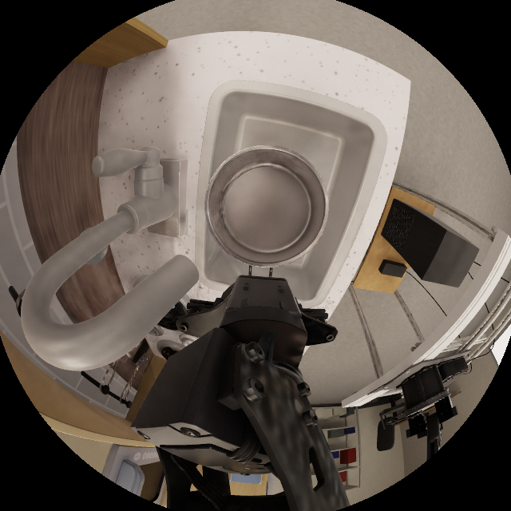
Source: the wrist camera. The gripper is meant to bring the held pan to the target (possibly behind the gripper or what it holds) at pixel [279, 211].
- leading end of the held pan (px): (266, 207)
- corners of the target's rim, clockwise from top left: (222, 89), (377, 128), (312, 303), (203, 280)
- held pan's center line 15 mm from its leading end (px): (266, 206)
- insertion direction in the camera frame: [0.12, -0.51, 0.85]
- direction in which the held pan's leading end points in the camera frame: [0.07, -0.17, 0.98]
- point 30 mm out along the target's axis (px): (278, 220)
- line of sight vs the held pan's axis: 5°
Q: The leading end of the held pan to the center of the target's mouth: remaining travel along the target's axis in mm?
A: Unclear from this far: about 21 to 41 mm. A closer look would settle it.
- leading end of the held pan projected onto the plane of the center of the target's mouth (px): (268, 201)
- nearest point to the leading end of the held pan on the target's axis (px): (278, 218)
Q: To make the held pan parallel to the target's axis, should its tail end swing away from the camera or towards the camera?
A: away
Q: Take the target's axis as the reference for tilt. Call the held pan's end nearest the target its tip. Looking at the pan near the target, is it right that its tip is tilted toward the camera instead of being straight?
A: No
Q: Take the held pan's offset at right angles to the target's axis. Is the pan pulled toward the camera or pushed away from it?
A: pulled
